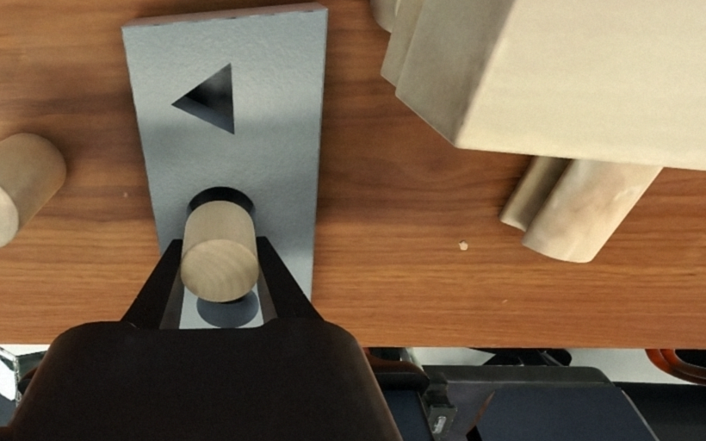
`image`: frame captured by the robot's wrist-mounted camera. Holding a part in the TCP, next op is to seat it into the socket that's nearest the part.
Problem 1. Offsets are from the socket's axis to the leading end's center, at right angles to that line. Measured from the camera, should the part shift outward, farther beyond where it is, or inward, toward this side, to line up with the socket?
Inward
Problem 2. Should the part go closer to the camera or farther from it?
Closer
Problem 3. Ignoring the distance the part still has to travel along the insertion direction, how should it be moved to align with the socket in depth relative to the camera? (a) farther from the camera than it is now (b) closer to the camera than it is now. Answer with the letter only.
b
